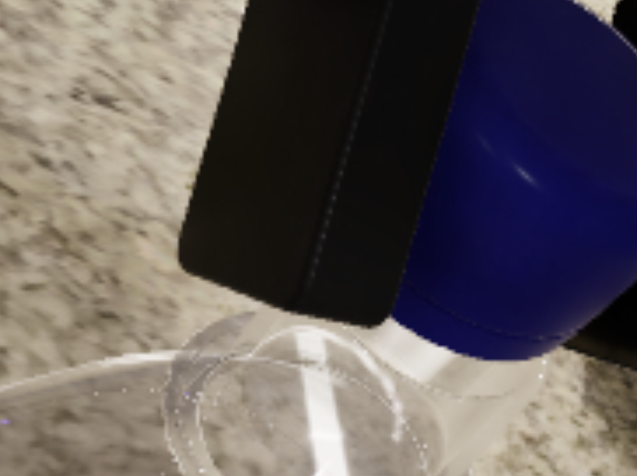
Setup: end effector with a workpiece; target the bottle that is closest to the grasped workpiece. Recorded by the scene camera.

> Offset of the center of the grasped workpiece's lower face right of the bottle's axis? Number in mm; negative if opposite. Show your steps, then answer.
Lower end at (451, 221), bottle at (437, 305)
Gap along the axis ≈ 8.7 mm
Pushed straight on, it lands at (402, 282)
Its miss has a component of 42.1 px left
Scale that way ≈ 10.97 px/mm
Offset = 42.1 / 10.97 = 3.8 mm
Answer: -3.8
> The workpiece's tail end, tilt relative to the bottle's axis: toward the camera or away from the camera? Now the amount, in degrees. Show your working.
Lower end at (451, 221)
10 mm back along its center line: (517, 158)
If it were straight, that would be at (512, 146)
The difference has a component of 5.1 px toward the camera
At about 5.53 px/mm, that's 5.1 / 5.53 = 0.9 mm
Its tail end leans asin(0.9 / 10) = 5° that way, so its lower end points away from the camera
Answer: 5° toward
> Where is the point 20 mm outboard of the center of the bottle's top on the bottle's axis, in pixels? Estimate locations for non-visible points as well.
(556, 163)
